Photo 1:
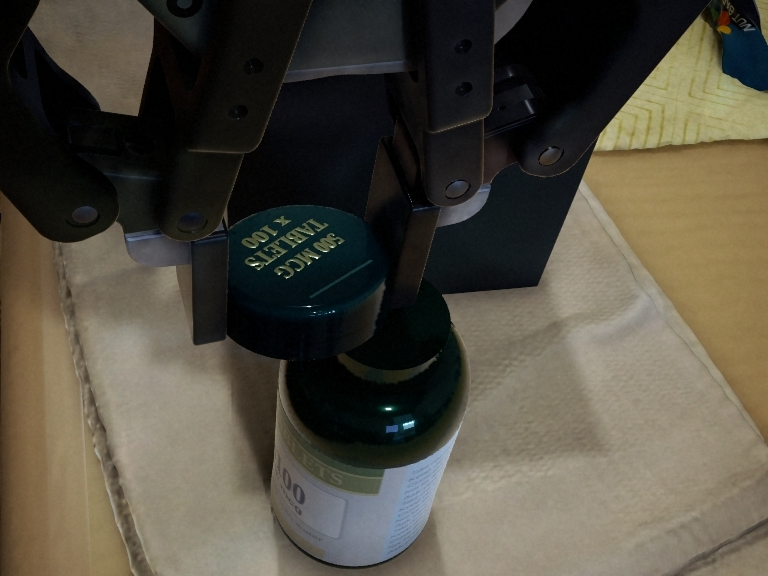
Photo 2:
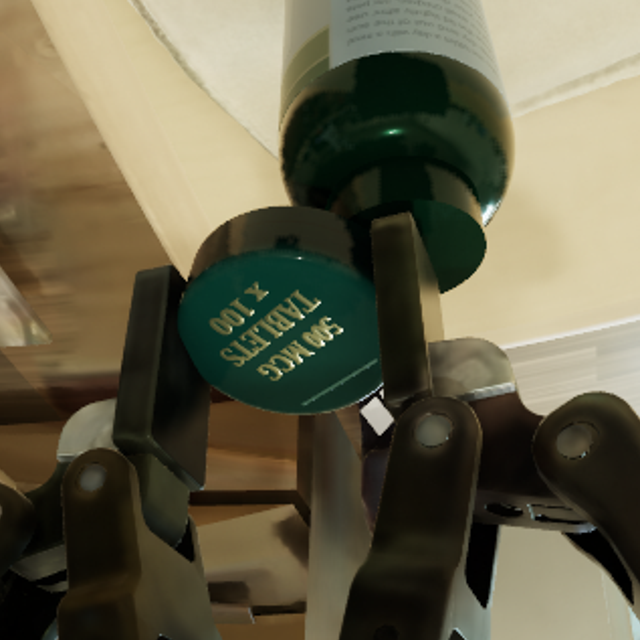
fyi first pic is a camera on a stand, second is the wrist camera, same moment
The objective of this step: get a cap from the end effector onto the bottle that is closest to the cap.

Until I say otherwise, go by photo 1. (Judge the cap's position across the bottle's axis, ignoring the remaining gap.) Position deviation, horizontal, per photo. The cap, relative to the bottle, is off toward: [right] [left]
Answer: Left
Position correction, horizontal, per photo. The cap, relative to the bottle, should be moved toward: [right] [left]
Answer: Right
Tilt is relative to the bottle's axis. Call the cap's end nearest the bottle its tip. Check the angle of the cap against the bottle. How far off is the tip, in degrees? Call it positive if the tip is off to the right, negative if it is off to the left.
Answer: +6°
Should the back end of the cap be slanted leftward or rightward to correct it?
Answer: It should be slanted rightward.
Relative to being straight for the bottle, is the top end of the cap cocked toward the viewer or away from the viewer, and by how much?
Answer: Away from the viewer, 12°
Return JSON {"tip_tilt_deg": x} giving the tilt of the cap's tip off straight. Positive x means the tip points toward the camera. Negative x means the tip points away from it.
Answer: {"tip_tilt_deg": 12}
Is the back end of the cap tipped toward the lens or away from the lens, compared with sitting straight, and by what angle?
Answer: Away from the lens, 12°
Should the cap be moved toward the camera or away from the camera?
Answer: away from the camera
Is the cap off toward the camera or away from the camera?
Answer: toward the camera
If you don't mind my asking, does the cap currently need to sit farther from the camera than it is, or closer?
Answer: farther
